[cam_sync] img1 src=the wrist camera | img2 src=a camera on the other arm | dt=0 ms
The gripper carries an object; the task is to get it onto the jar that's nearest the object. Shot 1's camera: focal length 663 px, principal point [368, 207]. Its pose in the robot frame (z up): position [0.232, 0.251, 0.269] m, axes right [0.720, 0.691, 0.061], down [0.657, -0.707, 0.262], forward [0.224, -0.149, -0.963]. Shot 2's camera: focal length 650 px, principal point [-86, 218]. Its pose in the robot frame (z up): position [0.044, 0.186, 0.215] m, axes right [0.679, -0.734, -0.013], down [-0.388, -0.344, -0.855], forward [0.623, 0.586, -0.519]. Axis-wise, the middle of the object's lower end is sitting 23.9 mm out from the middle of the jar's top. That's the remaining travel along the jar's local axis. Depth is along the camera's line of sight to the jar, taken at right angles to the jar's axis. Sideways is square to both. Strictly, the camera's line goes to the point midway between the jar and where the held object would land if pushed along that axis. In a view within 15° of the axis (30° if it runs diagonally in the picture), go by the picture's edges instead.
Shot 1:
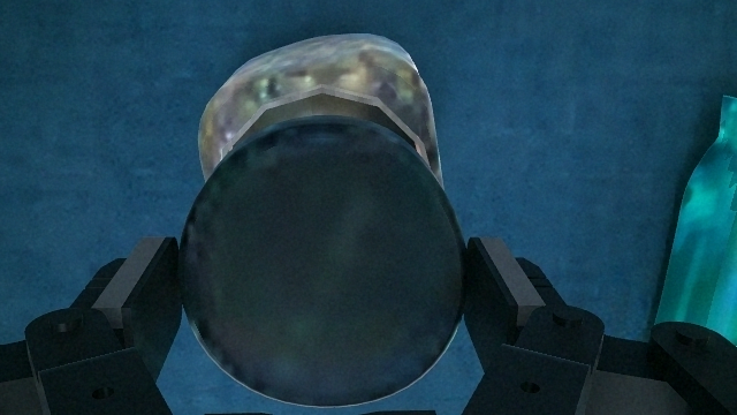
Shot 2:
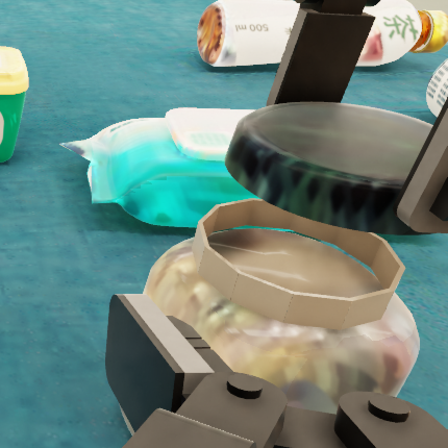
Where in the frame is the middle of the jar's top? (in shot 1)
[325, 202]

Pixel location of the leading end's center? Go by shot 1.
[327, 254]

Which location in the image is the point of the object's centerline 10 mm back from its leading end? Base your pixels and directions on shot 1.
[327, 270]

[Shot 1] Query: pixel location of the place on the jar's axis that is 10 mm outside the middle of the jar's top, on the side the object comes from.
[325, 212]

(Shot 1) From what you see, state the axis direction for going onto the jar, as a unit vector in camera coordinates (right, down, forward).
[-0.06, -0.26, 0.96]

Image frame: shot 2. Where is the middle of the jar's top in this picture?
[296, 243]

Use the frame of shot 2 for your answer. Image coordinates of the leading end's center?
[338, 179]

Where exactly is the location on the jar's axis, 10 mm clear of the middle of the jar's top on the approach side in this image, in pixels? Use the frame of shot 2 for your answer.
[305, 217]

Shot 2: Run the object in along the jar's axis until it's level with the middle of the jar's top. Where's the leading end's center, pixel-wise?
[315, 242]

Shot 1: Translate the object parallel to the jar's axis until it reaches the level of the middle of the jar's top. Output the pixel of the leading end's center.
[327, 226]

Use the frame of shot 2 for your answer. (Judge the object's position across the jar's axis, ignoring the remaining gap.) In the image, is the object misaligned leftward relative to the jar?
No

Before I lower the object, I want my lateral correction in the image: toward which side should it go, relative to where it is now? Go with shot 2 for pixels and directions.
The left.

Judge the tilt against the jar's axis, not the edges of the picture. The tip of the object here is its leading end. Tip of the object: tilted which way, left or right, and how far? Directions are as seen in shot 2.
2° to the left

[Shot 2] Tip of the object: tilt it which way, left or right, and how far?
2° to the right

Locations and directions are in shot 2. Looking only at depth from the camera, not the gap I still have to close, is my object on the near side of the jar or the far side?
It's on the far side.
